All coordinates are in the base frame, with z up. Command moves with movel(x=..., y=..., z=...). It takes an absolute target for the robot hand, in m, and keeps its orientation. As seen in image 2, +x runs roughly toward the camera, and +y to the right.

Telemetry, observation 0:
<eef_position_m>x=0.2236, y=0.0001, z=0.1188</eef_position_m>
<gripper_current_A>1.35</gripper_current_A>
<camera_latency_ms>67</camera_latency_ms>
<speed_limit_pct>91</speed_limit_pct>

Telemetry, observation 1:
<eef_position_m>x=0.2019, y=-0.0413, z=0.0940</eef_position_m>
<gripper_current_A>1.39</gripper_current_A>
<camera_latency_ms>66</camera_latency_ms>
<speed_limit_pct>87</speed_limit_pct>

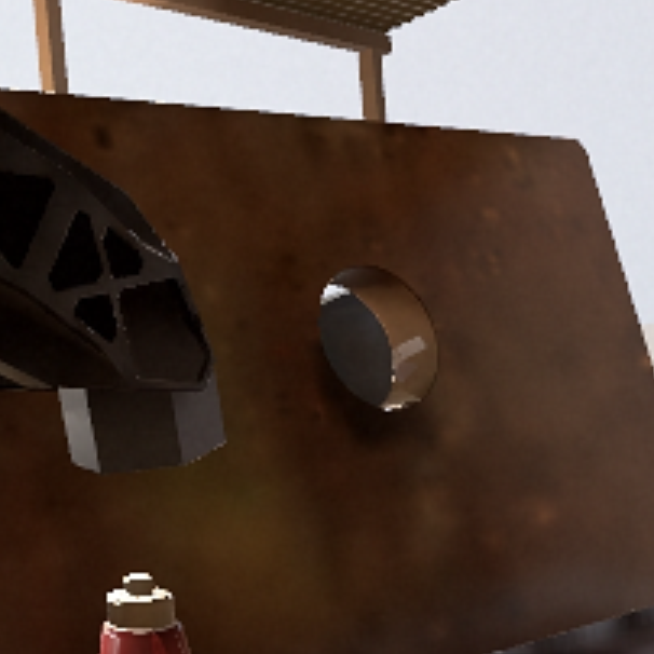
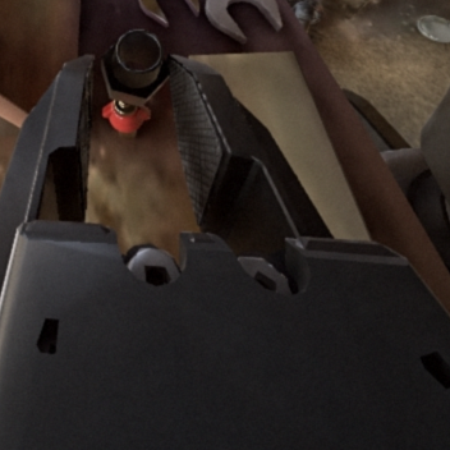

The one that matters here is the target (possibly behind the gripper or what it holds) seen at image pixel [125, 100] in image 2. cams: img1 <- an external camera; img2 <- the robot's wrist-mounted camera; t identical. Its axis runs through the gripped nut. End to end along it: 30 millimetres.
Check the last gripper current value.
1.39 A
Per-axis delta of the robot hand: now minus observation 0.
x=-0.0217, y=-0.0414, z=-0.0248
